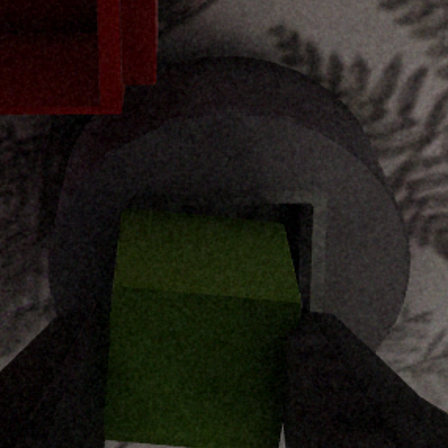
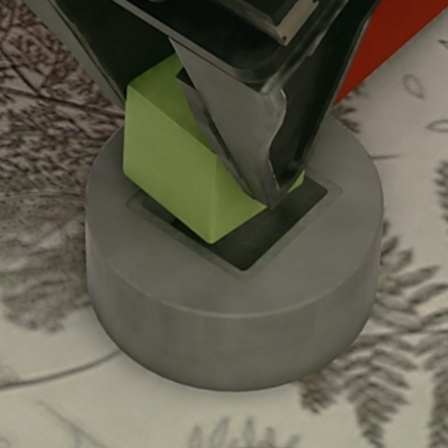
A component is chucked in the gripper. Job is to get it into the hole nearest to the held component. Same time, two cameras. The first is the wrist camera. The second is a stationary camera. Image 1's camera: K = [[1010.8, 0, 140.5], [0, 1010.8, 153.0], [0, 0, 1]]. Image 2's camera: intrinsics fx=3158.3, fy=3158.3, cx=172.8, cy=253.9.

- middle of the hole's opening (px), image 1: (228, 277)
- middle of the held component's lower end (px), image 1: (195, 284)
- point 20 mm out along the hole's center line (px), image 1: (235, 353)
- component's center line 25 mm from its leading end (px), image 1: (198, 374)
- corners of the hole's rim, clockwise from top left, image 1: (142, 207), (313, 202), (308, 344), (149, 347)
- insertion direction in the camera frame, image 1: [0.02, -0.42, 0.91]
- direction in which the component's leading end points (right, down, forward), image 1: [0.03, -0.37, 0.93]
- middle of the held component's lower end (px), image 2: (212, 178)
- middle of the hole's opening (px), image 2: (234, 197)
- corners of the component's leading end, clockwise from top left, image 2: (121, 173), (215, 112), (304, 183), (210, 247)
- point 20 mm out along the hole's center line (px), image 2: (236, 129)
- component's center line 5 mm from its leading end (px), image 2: (214, 161)
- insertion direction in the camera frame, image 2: [0.00, 0.62, 0.78]
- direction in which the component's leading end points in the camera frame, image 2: [-0.04, 0.66, 0.75]
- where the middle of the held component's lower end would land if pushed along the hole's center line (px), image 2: (212, 184)
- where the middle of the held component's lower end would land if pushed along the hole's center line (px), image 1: (194, 279)

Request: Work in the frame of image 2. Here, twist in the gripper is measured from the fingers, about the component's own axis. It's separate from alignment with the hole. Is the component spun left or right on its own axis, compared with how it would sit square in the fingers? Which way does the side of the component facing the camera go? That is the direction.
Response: left

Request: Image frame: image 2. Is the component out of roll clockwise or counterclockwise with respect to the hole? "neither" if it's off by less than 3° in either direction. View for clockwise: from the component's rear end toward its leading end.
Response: clockwise

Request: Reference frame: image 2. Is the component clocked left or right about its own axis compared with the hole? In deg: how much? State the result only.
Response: left, 7°

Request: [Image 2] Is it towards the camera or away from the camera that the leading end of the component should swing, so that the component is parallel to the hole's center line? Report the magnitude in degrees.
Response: away, 3°

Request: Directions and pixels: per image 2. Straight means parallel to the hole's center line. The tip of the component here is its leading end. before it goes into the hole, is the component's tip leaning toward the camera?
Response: yes

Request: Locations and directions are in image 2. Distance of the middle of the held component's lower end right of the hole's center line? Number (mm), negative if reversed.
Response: -4.2

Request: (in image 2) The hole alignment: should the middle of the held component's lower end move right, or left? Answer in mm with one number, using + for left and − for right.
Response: -4.2

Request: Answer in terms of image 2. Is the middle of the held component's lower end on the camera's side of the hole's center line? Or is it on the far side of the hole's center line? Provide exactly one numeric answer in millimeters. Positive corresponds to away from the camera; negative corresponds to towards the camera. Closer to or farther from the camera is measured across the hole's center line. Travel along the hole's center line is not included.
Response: 3.2

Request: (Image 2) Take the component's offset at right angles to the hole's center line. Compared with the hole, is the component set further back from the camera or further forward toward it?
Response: Further back

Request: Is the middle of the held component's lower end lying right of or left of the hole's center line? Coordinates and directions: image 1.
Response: left
